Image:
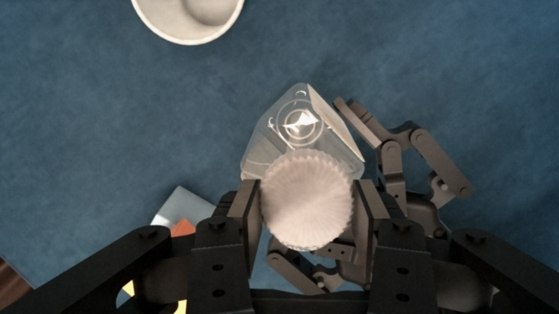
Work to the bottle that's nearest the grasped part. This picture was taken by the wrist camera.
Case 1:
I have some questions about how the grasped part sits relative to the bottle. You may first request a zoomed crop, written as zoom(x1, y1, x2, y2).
zoom(210, 10, 480, 280)
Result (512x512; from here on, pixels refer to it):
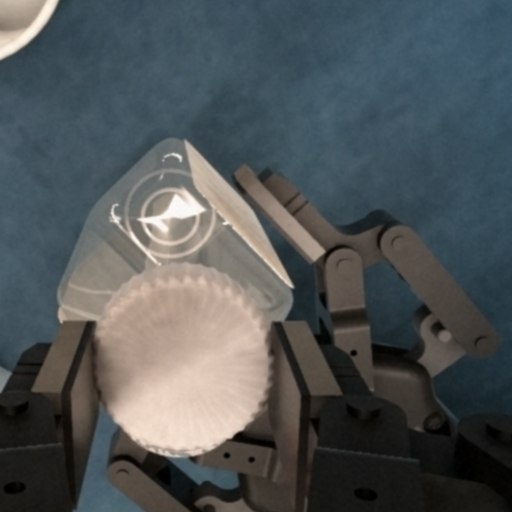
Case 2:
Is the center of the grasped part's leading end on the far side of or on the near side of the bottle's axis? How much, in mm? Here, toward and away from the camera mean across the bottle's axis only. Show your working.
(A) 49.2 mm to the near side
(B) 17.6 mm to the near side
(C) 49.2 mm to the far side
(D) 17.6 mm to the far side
Leading end at (181, 345), bottle at (179, 400)
Gap along the axis ≈ 9.5 mm
Pushed straight on, it lands at (180, 329)
Its miss has a component of 70.4 px to the near side
Scale that way ≈ 4.01 px/mm
Offset = 70.4 / 4.01 = 17.6 mm
Answer: B
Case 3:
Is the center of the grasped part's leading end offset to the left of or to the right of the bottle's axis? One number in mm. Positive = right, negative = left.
1.1
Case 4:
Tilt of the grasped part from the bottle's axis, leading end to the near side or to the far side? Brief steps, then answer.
If it were straight, the grasped part would be seen about 23° from end-on
It's seen about 17° from end-on
Its rear end leans 23 - 17 = 6° to the near side, so its leading end points to the far side
Answer: far side
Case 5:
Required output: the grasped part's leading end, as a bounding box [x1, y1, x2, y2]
[95, 261, 268, 426]
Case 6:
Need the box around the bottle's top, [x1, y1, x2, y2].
[114, 340, 244, 456]
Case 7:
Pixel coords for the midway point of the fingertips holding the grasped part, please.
(183, 375)
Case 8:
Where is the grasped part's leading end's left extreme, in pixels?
(95, 349)
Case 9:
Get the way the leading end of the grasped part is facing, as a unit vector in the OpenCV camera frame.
[0.06, -0.21, 0.98]
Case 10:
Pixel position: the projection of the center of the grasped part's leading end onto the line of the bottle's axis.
(180, 419)
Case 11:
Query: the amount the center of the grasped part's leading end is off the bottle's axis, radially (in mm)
17.6 mm
